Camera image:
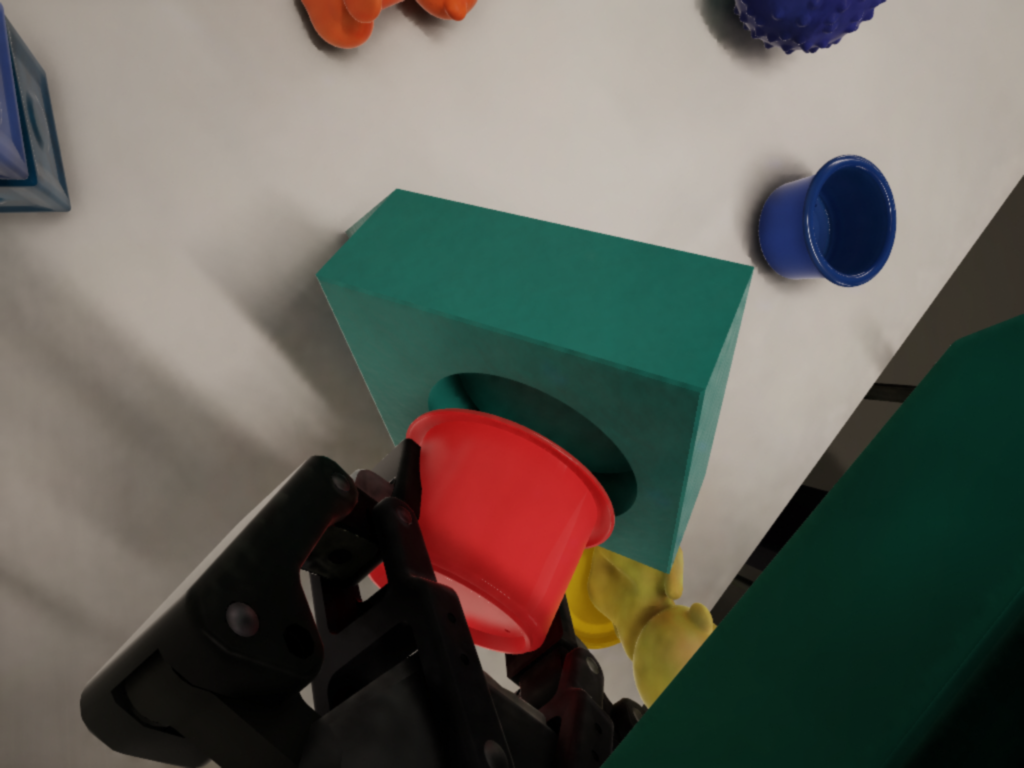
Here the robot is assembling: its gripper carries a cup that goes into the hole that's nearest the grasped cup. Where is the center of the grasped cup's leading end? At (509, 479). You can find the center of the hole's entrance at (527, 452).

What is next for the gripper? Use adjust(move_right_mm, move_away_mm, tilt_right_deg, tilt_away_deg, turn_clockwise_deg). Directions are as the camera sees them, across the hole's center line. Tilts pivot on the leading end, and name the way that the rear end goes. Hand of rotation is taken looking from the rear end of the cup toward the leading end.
adjust(0.8, 0.1, -2, 3, 0)
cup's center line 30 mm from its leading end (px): (466, 563)
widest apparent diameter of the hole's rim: 232 px
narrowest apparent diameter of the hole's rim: 105 px
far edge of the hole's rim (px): (505, 491)
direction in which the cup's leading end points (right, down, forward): [0.41, -0.72, 0.56]
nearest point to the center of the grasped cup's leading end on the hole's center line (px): (511, 481)
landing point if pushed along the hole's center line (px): (525, 450)
